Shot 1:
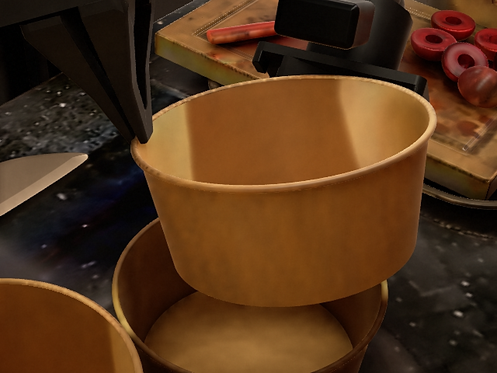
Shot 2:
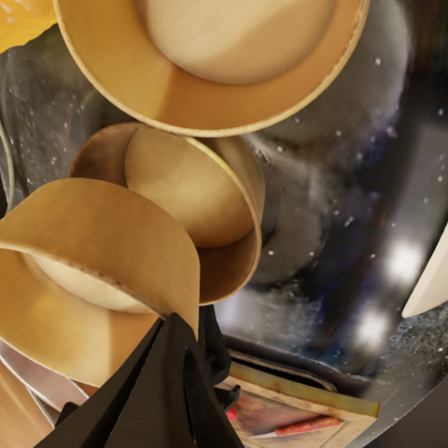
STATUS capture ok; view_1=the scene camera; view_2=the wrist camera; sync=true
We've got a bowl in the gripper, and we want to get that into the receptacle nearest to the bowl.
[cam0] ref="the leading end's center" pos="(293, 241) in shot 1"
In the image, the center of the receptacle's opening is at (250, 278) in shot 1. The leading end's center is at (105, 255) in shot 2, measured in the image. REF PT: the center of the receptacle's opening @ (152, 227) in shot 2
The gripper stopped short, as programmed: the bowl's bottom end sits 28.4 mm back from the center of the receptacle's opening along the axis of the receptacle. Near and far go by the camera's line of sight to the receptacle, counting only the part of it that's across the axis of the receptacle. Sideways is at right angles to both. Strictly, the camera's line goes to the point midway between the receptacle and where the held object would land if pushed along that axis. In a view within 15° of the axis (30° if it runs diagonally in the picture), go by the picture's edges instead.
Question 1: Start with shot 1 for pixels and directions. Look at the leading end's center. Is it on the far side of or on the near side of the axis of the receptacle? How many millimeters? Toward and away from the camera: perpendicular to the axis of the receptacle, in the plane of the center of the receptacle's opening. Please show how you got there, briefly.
Shot 1: leading end at (293, 241), receptacle at (250, 278)
Shot 2: leading end at (105, 255), receptacle at (152, 227)
Let g be the gap along the axis, d the offset away from shot 1's camera, and s the offset to the right in shot 1
s ≈ 20.9 mm
In shot 1 it looks 18.4 mm out along the axis: 0.72 g + 0.69 d - 0.02 s = 18.4
In shot 2 it looks -10.5 mm across the axis (right is positive): 0.92 d - 0.4 s = -10.5
Solving: g = 28.4 mm, d = -2.3 mm
Answer: Near side, 2.3 mm

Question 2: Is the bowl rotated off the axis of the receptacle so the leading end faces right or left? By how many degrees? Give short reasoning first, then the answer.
Leading end at (293, 241)
50 mm back along its center line: (283, 148)
If it were straight, that would be at (298, 160)
The difference has a component of 15.3 px left
At about 2.15 px/mm, that's 15.3 / 2.15 = 7.1 mm
Its rear end leans asin(7.1 / 50) = 8° that way, so its leading end points right
Answer: Right, 8°

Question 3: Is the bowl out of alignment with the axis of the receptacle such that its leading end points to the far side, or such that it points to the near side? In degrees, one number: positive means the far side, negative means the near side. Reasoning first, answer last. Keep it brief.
If it were straight, the bowl would be seen about 49° from end-on
It's seen about 62° from end-on
Its rear end leans 62 - 49 = 13° to the far side, so its leading end points to the near side
Answer: -13

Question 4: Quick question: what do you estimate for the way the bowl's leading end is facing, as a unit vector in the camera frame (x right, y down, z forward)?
[0.11, 0.90, 0.41]

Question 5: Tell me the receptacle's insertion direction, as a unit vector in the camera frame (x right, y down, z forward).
[-0.02, 0.79, 0.61]

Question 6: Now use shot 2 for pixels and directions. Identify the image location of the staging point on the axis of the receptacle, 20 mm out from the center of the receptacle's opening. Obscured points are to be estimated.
(136, 245)

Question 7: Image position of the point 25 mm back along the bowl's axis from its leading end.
(90, 285)

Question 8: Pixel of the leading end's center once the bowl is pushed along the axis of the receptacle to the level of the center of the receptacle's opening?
(128, 231)

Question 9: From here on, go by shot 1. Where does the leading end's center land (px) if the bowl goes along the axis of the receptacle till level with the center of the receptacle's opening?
(290, 283)

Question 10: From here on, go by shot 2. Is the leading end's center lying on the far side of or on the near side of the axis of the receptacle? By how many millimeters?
Far side, 18.6 mm

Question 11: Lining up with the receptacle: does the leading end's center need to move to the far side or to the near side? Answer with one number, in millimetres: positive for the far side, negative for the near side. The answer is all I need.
-18.6
